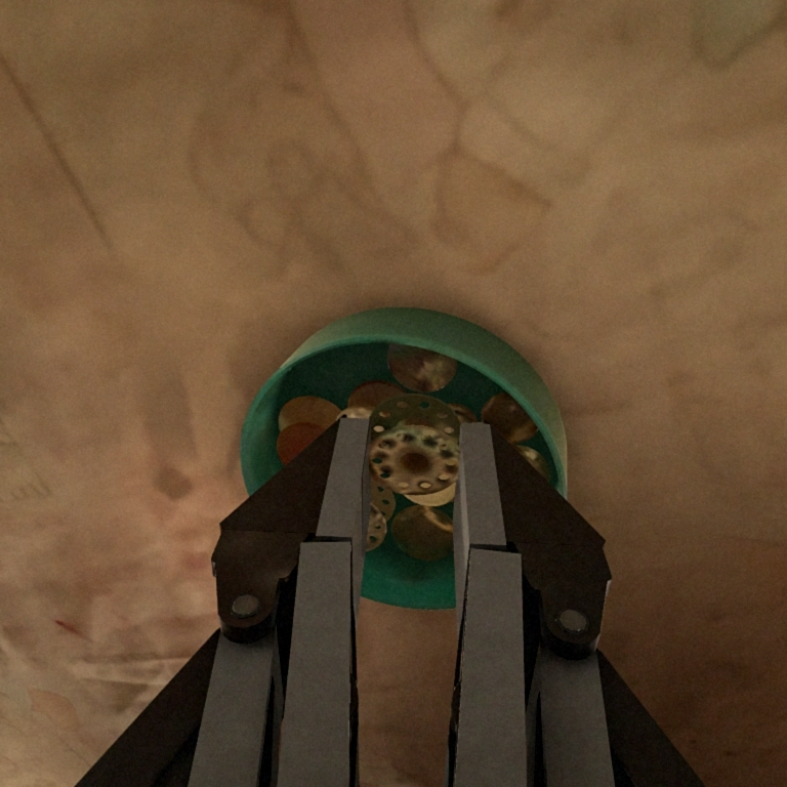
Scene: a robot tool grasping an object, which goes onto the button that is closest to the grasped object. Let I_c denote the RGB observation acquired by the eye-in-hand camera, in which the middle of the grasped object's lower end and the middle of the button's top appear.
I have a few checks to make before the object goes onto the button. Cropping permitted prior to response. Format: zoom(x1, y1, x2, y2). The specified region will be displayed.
zoom(340, 300, 550, 510)
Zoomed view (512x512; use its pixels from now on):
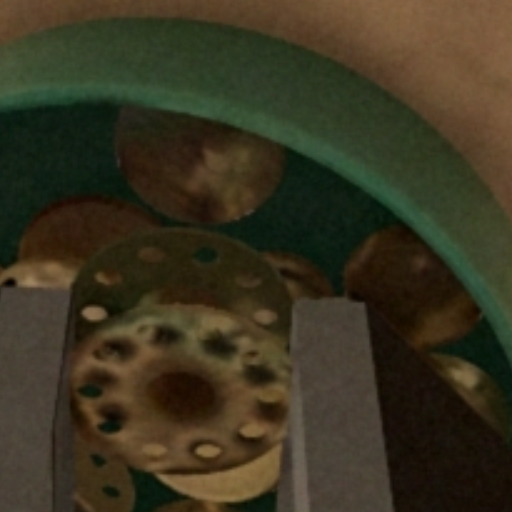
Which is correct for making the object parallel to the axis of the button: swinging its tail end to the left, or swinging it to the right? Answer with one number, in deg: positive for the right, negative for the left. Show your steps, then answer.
Leading end at (179, 312)
10 mm back along its center line: (176, 390)
If it were straight, that would be at (155, 374)
The difference has a component of 25.6 px to the right
At about 11.61 px/mm, that's 25.6 / 11.61 = 2.2 mm
Its tail end leans asin(2.2 / 10) = 13° that way, so its leading end points to the left
So: -13
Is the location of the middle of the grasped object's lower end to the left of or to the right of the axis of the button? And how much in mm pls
right, 4.4 mm
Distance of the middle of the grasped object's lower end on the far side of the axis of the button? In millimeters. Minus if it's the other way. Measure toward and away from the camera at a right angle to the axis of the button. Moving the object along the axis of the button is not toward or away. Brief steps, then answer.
Leading end at (179, 312), button at (195, 153)
Gap along the axis ≈ 23.4 mm
Pushed straight on, it lands at (227, 189)
Its miss has a component of 21.8 px further from the camera
Scale that way ≈ 8.42 px/mm
Offset = 21.8 / 8.42 = 2.6 mm
So: 2.6
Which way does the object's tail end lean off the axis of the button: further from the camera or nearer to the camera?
further
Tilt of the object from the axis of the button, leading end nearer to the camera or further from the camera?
nearer
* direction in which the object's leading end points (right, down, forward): [0.05, -0.63, 0.77]
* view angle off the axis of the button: 30 degrees
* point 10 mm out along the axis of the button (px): (175, 200)
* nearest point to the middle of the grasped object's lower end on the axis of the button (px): (143, 272)
